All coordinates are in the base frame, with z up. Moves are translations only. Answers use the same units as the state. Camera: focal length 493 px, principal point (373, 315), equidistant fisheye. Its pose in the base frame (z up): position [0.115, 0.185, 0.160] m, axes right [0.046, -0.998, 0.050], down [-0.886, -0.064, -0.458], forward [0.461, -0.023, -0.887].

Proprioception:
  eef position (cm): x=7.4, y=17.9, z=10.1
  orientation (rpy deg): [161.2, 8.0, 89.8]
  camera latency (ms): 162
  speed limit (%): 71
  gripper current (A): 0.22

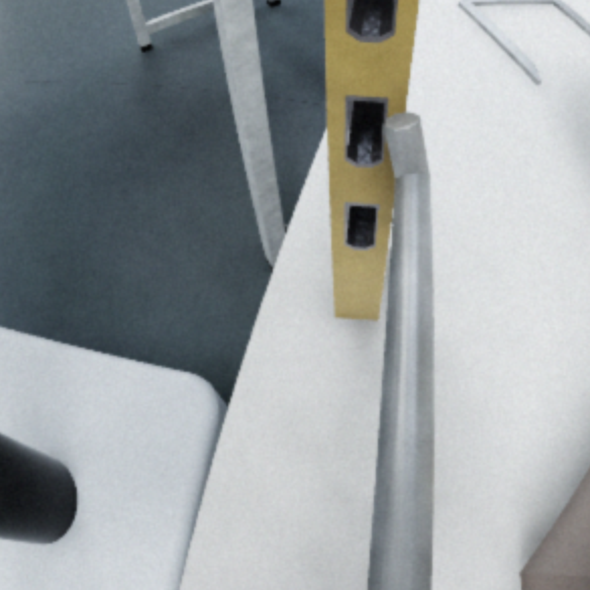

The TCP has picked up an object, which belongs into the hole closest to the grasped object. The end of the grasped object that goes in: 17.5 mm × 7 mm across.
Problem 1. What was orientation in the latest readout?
[161.2, 8.0, 89.8]

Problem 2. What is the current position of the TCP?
x=7.4, y=17.9, z=10.1
